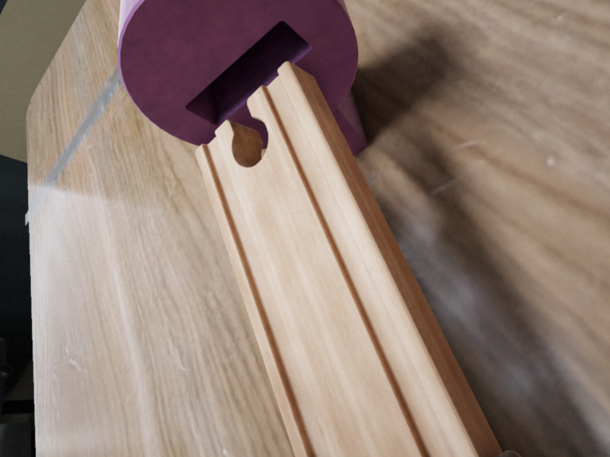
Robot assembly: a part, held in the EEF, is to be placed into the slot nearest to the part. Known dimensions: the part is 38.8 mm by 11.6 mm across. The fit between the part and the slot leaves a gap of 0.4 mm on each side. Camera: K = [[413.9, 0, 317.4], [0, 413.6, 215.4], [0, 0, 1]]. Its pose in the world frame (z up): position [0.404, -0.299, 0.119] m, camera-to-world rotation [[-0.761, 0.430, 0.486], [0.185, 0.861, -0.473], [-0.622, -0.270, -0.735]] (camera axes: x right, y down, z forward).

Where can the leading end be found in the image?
(251, 114)
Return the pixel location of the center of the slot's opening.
(245, 79)
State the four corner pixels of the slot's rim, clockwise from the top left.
(183, 107), (282, 19), (313, 48), (217, 126)
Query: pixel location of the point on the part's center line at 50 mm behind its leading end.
(318, 278)
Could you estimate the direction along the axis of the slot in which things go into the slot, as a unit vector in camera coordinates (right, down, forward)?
[-0.18, -0.86, 0.47]
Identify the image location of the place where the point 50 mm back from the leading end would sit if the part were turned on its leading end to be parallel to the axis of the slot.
(275, 284)
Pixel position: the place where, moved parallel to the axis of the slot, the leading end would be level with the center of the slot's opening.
(247, 88)
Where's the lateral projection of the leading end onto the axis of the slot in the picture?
(249, 105)
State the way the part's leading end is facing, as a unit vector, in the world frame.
[0.09, -0.98, 0.19]
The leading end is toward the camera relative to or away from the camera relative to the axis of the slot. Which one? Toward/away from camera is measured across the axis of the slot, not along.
Away
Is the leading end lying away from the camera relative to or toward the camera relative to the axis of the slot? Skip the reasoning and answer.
Away
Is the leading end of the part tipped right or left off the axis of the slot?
Left
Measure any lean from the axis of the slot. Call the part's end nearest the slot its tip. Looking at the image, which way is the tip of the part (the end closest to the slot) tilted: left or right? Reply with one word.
left
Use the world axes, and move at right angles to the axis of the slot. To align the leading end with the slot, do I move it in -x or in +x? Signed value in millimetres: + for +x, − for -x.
-2.1
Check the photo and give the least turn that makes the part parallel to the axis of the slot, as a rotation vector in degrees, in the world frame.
[11, 0, -5]
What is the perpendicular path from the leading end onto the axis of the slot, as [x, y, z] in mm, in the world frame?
[-2.1, 0.0, 2.5]
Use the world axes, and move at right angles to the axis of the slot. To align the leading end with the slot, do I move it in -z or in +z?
+z
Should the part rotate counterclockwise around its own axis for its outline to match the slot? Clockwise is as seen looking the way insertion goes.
No
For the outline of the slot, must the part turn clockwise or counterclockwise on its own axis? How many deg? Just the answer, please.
Clockwise, 1.7°
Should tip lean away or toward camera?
away
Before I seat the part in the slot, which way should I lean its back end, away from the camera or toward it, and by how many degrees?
Toward the camera, by 4.9 degrees.
